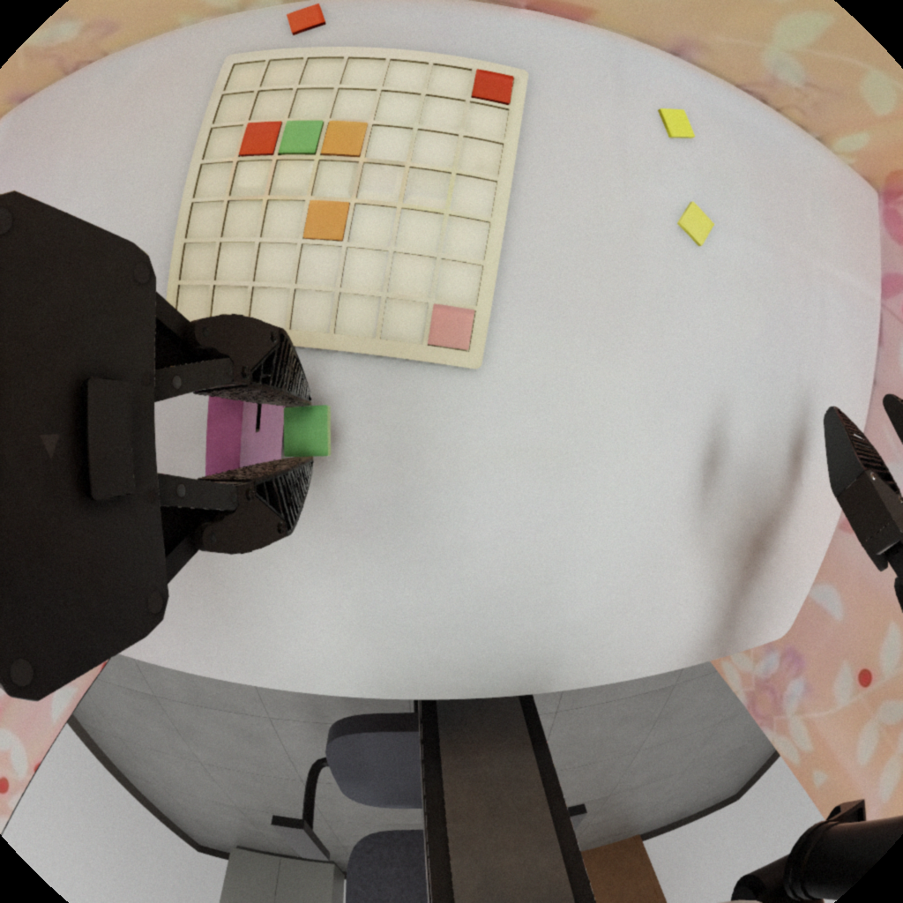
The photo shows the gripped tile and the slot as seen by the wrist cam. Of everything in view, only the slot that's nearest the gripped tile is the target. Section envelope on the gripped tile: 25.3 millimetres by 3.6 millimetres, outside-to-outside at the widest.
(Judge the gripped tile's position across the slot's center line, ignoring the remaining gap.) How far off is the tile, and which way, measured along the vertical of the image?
12.8 mm toward the bottom
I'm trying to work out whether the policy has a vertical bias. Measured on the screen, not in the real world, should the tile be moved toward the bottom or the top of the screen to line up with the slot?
Top
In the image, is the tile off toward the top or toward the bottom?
Bottom
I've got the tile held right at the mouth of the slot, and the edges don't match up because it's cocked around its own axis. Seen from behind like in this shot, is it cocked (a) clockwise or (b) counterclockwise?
a
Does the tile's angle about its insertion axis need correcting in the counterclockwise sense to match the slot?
Yes.
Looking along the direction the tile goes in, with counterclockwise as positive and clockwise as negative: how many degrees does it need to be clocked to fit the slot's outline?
8°
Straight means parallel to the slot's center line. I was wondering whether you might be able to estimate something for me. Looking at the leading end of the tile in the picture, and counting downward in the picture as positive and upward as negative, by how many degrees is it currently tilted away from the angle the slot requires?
+9°
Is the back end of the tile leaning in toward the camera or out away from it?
toward
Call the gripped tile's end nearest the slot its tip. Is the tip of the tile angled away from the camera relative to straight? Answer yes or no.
yes
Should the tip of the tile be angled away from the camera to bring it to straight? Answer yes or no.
no
